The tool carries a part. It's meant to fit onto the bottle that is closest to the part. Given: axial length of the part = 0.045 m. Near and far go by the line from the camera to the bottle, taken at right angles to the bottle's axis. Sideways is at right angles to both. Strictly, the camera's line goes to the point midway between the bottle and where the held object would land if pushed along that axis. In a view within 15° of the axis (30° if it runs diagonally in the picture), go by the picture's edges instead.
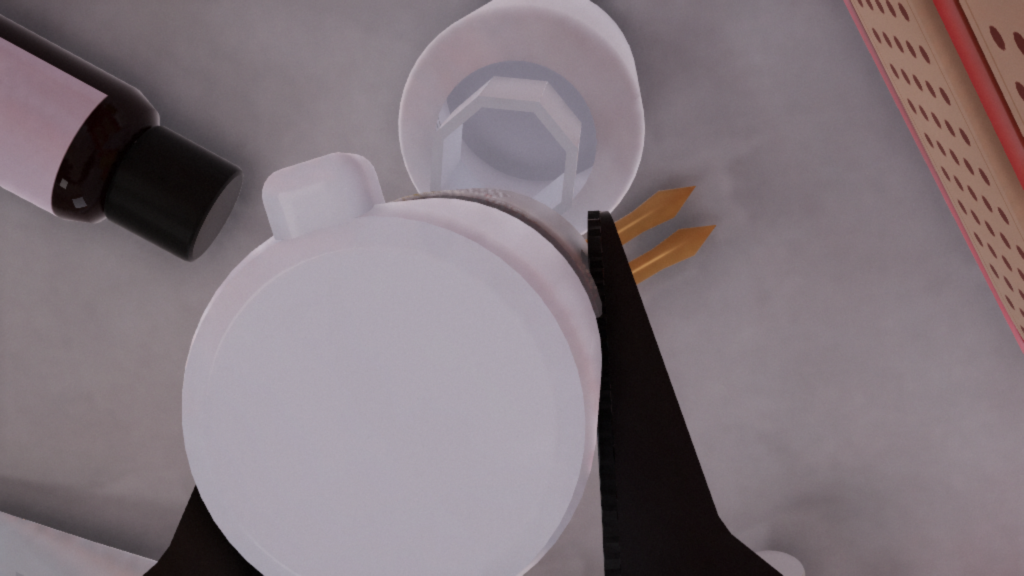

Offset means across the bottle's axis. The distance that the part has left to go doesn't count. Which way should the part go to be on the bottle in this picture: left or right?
left

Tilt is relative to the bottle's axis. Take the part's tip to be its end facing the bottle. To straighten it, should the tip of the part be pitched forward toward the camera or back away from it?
The tip should be pitched forward toward the camera.

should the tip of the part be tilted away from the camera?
no

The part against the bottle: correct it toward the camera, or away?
toward the camera

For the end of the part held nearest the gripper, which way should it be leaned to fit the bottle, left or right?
right

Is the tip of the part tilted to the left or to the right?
The tip is tilted to the right.
